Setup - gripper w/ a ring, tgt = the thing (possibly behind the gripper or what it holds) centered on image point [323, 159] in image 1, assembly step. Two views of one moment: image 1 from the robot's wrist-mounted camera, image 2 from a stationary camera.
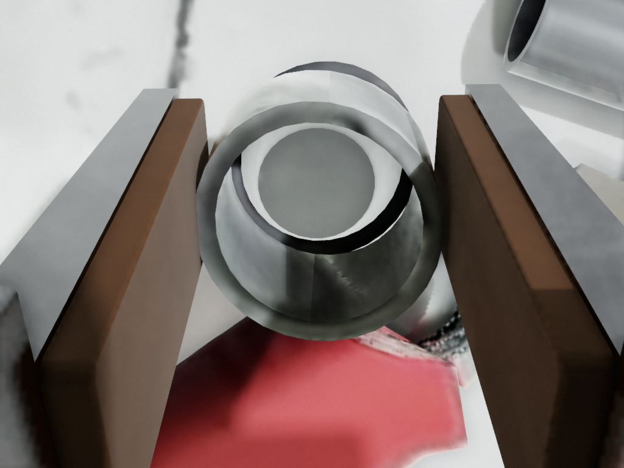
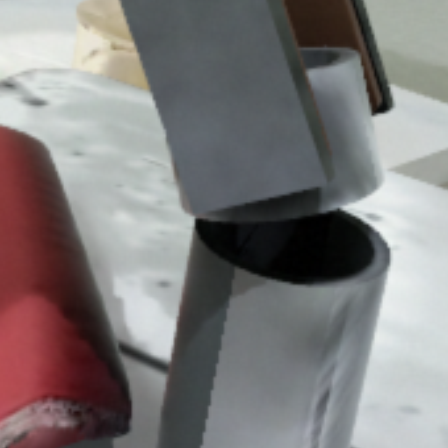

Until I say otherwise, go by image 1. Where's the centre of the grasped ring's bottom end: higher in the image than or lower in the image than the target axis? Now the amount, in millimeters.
Lower, 1.9 mm

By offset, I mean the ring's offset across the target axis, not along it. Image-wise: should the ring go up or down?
Up

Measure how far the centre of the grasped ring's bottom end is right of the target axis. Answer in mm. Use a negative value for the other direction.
-0.5

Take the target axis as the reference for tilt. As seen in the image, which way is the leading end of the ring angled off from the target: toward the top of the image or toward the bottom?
top

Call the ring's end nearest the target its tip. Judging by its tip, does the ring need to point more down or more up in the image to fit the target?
down
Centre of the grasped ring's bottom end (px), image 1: (321, 172)
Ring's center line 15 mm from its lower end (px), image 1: (321, 213)
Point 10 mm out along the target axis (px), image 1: (329, 152)
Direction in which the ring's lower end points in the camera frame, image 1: [0.02, -0.36, 0.93]
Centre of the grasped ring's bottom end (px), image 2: (284, 195)
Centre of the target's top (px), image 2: (291, 234)
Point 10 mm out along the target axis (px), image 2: (304, 161)
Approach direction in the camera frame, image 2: [-0.12, 0.95, 0.28]
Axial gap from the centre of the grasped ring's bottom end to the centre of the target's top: 4.6 mm
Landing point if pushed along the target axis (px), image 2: (278, 228)
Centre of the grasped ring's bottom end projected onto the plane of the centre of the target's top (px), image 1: (319, 174)
